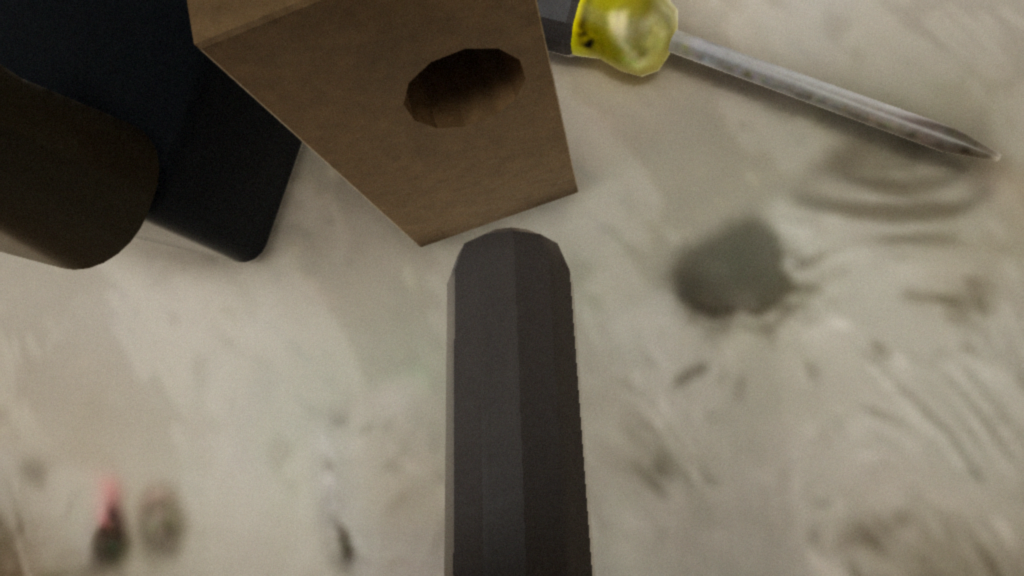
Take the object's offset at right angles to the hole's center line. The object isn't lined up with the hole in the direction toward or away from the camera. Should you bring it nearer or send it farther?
Nearer

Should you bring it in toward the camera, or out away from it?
In toward the camera

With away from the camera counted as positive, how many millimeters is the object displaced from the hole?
4.5 mm

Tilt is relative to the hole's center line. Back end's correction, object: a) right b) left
a

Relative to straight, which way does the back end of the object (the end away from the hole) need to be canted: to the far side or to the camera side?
Far side
